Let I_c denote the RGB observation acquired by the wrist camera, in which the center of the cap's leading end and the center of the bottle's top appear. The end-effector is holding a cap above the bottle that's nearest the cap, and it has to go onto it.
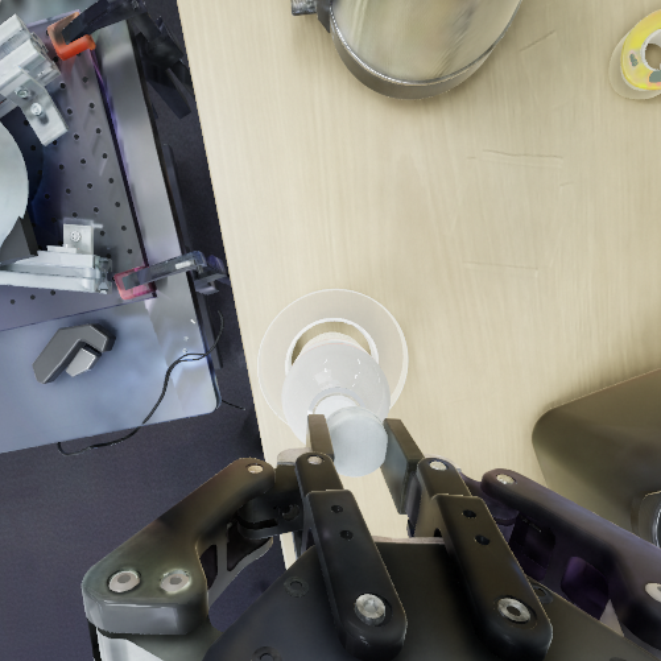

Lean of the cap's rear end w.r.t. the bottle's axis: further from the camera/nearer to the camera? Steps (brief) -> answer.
If it were straight, the cap would be seen about 18° from end-on
It's seen about 24° from end-on
Its rear end leans 24 - 18 = 6° further from the camera, so its leading end points nearer to the camera
Final answer: further
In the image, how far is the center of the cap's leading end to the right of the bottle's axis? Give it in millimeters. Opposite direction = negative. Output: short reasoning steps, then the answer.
Leading end at (352, 436), bottle at (337, 423)
Gap along the axis ≈ 12.9 mm
Pushed straight on, it lands at (350, 428)
Its miss has a component of 11.5 px to the right
Scale that way ≈ 2.18 px/mm
Offset = 11.5 / 2.18 = 5.3 mm
Final answer: +5.3
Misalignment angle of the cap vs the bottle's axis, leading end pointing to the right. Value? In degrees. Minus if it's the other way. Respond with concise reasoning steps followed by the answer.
Leading end at (352, 436)
10 mm back along its center line: (355, 446)
If it were straight, that would be at (353, 444)
The difference has a component of 1.8 px to the right
At about 2.49 px/mm, that's 1.8 / 2.49 = 0.7 mm
Its rear end leans asin(0.7 / 10) = 4° that way, so its leading end points to the left
Final answer: -4
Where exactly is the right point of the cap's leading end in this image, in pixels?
(384, 431)
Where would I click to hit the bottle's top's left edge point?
(313, 426)
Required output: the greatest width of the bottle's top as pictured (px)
48
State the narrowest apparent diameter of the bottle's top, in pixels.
46
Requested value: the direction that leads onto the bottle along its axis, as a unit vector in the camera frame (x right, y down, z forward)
[0.08, -0.19, 0.98]
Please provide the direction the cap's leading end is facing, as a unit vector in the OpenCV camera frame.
[-0.01, -0.27, 0.96]
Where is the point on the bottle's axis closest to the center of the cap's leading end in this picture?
(338, 431)
